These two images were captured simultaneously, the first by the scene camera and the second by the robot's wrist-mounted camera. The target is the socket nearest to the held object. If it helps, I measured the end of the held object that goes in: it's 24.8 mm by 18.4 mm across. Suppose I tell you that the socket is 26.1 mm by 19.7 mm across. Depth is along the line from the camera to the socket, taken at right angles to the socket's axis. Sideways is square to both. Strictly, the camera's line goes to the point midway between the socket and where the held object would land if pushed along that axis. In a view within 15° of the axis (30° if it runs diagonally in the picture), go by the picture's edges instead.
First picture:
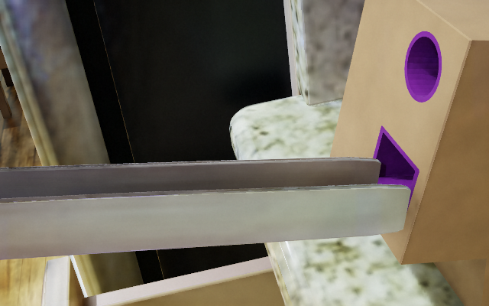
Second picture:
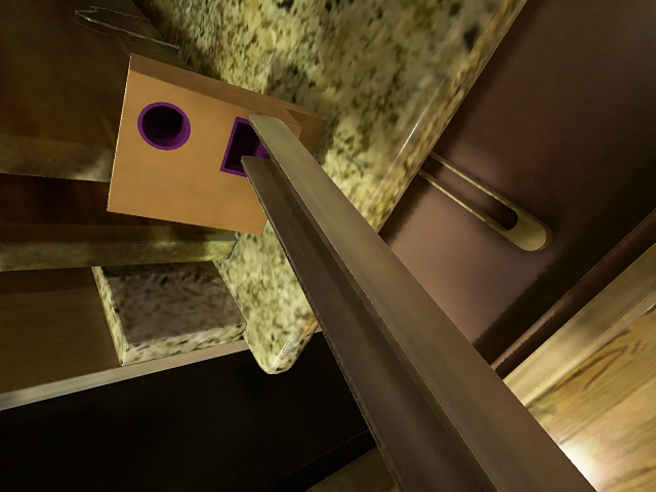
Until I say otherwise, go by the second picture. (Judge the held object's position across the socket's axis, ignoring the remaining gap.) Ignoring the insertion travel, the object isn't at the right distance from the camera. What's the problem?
It's too close to the camera.

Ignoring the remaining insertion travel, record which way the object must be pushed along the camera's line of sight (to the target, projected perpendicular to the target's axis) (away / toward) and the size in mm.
Away, 4.4 mm

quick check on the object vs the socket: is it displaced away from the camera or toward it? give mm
toward the camera, 4.4 mm

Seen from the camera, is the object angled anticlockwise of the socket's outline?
Yes

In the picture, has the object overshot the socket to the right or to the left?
It has overshot to the right.

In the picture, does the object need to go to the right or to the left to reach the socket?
It needs to go to the left.

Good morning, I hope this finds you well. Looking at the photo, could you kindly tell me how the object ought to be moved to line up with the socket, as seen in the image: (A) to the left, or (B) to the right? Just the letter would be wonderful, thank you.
A
